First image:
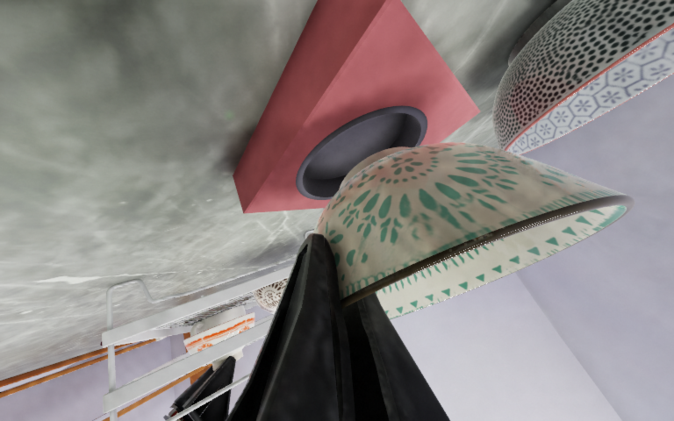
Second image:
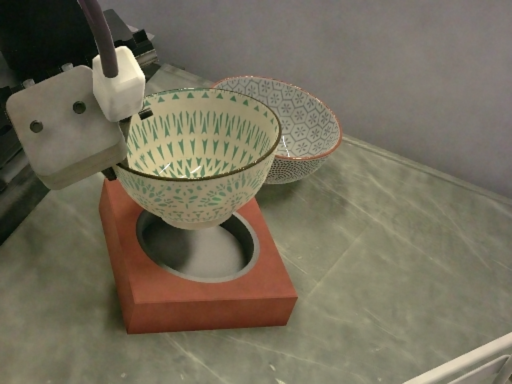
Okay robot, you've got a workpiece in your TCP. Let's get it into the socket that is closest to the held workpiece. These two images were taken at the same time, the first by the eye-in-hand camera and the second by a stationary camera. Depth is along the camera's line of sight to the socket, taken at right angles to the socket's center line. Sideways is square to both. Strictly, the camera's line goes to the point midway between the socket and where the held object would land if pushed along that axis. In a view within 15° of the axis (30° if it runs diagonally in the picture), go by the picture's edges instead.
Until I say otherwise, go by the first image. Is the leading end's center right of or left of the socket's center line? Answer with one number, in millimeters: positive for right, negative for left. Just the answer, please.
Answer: 4.7
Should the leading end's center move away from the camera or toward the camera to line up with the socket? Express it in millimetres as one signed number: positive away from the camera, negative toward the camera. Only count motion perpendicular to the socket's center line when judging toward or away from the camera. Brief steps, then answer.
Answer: The first image: leading end at [381, 184], socket at [361, 164]
The second image: leading end at [196, 207], socket at [198, 236]
Let g be the gap along the axis, d the offset away from the first image's camera, and s the offset to the right in the first image
s ≈ 4.7 mm
In the first image it looks 15.6 mm out along the axis: 0.9 g + 0.44 d - 0.01 s = 15.6
In the second image it looks -7.1 mm across the axis (right is positive): 1.0 d + 0.05 s = -7.1
Solving: g = 21.0 mm, d = -7.3 mm
Final answer: 7.3
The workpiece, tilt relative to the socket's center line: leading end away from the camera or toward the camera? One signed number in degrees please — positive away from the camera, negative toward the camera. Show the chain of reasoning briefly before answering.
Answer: If it were straight, the workpiece would be seen about 71° from end-on
It's seen about 55° from end-on
Its back end leans 71 - 55 = 16° toward the camera, so its leading end points away from the camera
Final answer: 16
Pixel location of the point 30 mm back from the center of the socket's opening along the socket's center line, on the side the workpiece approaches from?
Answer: [382, 204]
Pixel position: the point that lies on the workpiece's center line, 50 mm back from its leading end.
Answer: [426, 264]
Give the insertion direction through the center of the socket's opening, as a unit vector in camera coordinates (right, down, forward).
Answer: [-0.39, -0.87, 0.30]
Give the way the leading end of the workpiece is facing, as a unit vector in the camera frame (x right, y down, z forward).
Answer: [-0.28, -0.79, 0.55]
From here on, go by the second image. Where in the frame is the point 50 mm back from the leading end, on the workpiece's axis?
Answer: [192, 145]
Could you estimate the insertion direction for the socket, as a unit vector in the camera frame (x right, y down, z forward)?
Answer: [-0.26, 0.76, 0.60]
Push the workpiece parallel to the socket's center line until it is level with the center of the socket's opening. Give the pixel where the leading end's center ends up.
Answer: [190, 229]
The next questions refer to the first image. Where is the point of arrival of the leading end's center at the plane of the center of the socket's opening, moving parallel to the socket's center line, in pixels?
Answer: [366, 156]
